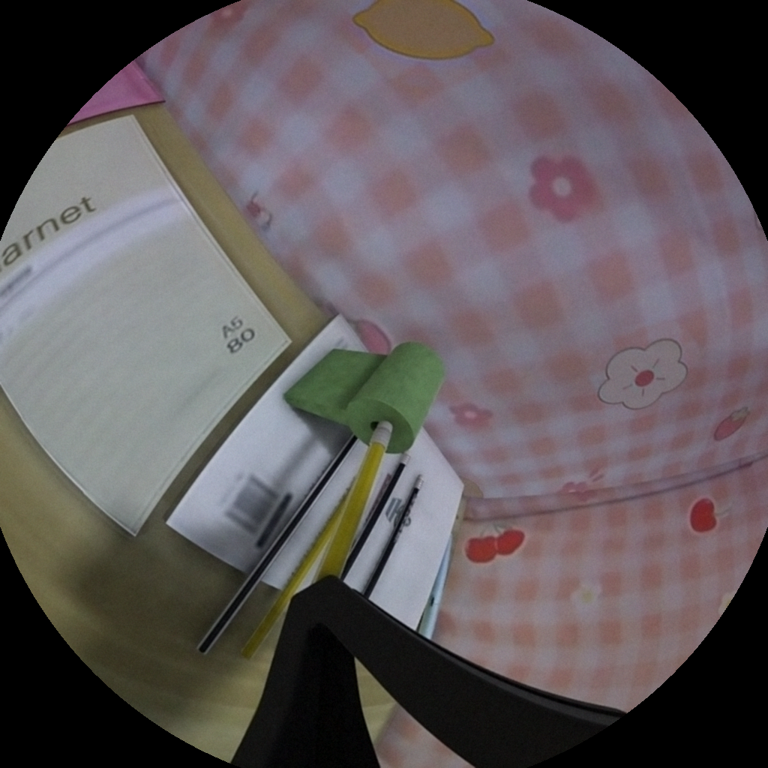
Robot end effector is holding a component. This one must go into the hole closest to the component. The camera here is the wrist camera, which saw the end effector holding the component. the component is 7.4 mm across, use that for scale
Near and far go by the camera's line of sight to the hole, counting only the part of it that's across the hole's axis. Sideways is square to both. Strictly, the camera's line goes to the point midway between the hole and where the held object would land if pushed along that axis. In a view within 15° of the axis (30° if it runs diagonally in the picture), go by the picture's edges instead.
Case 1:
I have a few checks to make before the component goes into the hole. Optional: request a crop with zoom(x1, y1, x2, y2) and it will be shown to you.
zoom(330, 390, 430, 490)
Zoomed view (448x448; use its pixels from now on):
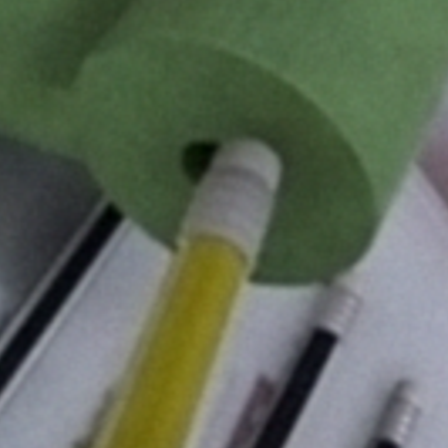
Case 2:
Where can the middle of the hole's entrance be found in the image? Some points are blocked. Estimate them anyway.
[217, 171]
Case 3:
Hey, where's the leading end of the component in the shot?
[249, 160]
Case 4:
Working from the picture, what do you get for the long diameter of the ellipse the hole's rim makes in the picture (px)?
84 px
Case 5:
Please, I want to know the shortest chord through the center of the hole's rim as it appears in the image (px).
50 px
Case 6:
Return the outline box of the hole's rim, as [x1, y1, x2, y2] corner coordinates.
[179, 140, 255, 202]
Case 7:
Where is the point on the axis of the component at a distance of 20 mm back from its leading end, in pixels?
[196, 301]
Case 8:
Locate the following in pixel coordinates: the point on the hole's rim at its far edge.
[204, 193]
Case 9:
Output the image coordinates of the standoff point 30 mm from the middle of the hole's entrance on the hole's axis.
[74, 393]
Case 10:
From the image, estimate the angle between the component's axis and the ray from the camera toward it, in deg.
41 deg
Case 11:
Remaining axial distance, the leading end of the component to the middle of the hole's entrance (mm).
1.2 mm
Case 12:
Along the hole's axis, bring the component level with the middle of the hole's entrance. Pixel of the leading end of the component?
[254, 153]
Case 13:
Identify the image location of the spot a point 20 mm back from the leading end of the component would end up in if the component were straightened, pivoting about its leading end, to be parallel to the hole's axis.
[157, 308]
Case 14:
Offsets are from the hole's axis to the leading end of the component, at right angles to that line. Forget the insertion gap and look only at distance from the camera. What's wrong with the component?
Too close to the camera.
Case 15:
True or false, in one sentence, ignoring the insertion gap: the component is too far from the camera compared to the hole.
False, it is not too far from the camera.
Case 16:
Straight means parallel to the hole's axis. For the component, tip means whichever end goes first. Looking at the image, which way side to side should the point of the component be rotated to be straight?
Right
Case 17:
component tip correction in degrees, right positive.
7
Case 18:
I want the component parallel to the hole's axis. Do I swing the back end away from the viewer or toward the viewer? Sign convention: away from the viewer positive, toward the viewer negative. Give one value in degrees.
+11
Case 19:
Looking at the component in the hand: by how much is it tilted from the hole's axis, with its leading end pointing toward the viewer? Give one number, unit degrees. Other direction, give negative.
-11
